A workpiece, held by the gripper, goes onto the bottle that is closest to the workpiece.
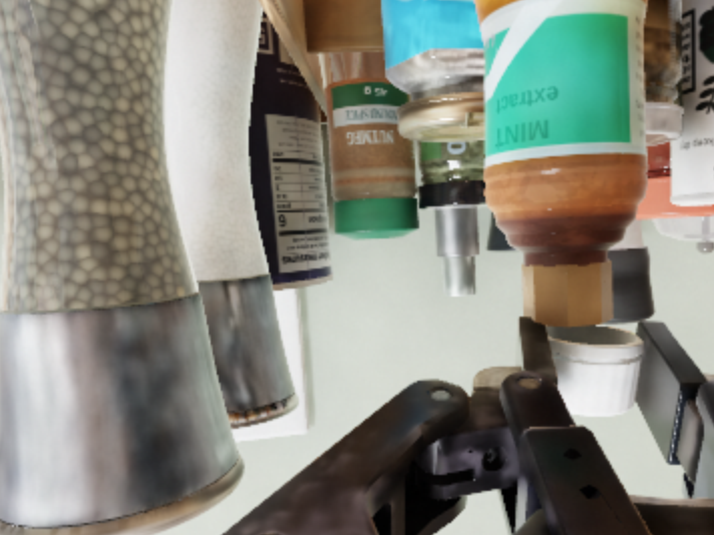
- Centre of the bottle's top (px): (567, 319)
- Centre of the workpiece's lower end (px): (588, 333)
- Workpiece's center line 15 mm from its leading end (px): (584, 385)
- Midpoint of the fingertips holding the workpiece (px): (585, 350)
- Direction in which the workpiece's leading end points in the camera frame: [0.04, -0.99, -0.15]
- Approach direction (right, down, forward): [-0.05, -0.99, -0.10]
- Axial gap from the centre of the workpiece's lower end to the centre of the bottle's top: 4 mm
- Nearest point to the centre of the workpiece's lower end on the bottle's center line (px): (568, 332)
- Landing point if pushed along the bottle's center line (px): (587, 320)

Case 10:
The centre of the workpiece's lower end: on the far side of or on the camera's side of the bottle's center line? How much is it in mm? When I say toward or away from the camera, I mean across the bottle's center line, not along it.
Unclear from this view: probably between 4 mm to the camera's side and 11 mm to the far side. A closer look or another angle would help.

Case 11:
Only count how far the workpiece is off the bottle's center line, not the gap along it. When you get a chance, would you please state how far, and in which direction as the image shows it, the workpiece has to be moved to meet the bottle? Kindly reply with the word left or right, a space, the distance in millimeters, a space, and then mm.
left 6 mm

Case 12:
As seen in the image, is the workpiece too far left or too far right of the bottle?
Too far right

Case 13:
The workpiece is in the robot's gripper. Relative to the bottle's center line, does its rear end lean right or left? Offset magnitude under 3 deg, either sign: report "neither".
Left

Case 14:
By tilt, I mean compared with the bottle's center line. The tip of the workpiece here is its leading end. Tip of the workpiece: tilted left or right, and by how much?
Right by 5.6°
